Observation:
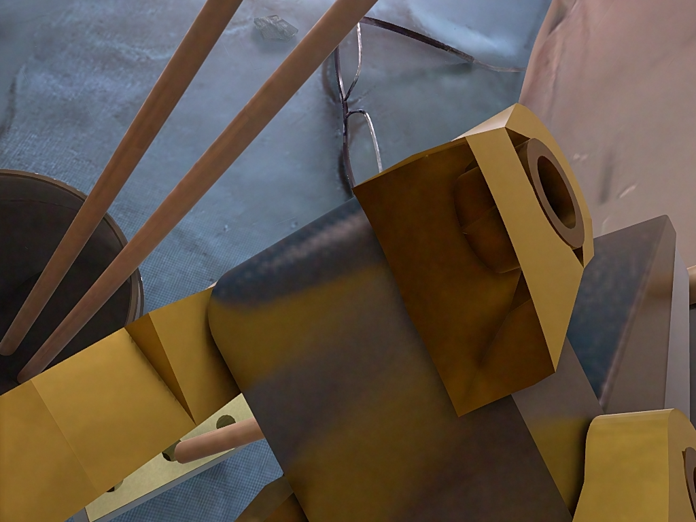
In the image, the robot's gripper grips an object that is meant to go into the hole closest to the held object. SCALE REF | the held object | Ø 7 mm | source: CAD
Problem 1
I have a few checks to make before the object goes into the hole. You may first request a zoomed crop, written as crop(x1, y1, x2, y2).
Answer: crop(130, 390, 240, 500)
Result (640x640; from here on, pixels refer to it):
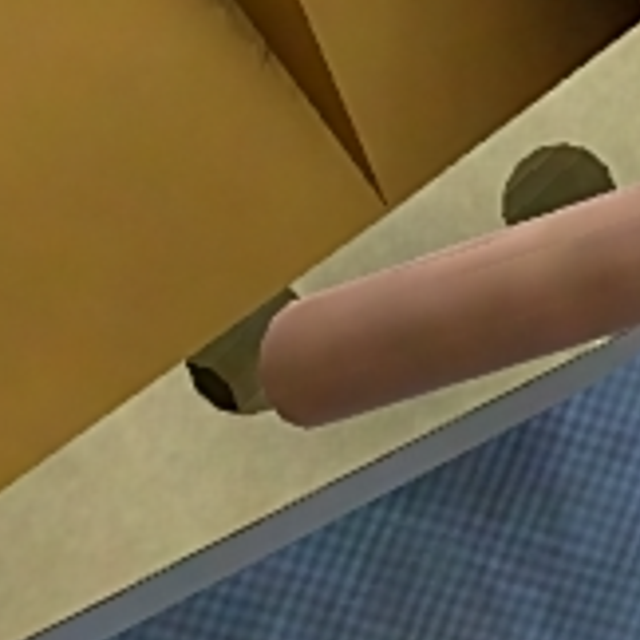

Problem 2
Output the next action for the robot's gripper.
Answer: Tilt the object's back end 25 degrees left and 4 degrees toward the bottom of the picture, pivoting on its leading end. Move the object 1.2 mm left and 3.0 mm toward the top of the picture. Then slide it straight in.

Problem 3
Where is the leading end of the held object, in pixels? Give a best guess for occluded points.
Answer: [303, 365]

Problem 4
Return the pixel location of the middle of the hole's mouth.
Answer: [253, 347]

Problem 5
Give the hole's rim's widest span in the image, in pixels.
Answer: 141

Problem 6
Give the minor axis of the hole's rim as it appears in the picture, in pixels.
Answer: 126

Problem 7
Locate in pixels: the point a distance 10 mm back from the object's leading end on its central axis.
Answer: [424, 325]

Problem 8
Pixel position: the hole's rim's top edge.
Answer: [268, 280]

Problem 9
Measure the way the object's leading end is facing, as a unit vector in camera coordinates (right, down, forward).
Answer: [-0.82, 0.40, 0.42]

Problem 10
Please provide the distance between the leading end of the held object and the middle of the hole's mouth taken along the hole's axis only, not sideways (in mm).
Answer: 9.9

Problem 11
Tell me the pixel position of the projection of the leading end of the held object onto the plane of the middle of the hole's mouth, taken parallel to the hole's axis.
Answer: [263, 403]
